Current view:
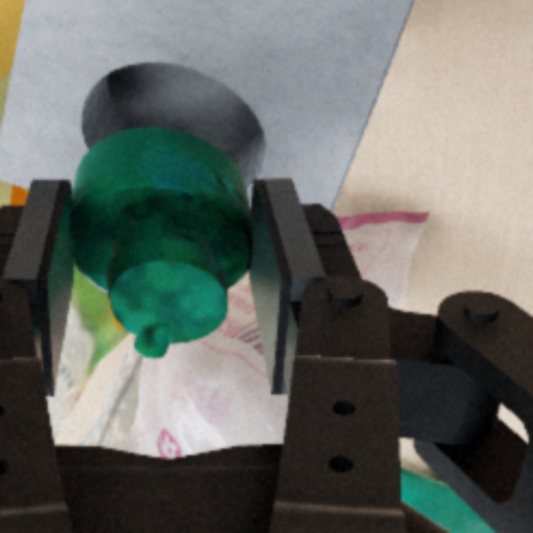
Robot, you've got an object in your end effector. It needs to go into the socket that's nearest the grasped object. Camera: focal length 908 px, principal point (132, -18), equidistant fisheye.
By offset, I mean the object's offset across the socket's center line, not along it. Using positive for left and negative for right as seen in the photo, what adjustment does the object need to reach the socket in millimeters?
+2 mm

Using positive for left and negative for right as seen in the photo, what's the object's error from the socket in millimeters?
-2 mm

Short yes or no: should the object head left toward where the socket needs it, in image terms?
Yes

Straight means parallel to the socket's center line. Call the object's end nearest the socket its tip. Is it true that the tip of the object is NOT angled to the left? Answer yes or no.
no

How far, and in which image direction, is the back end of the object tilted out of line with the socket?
11.7° to the right

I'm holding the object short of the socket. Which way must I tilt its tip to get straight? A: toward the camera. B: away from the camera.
A

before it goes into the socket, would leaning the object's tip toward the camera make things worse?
no

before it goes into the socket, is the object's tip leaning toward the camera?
no

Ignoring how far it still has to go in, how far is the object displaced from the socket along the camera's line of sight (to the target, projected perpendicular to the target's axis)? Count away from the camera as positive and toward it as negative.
+5 mm

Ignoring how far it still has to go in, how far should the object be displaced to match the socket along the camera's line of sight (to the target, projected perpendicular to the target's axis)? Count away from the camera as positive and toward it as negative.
-5 mm
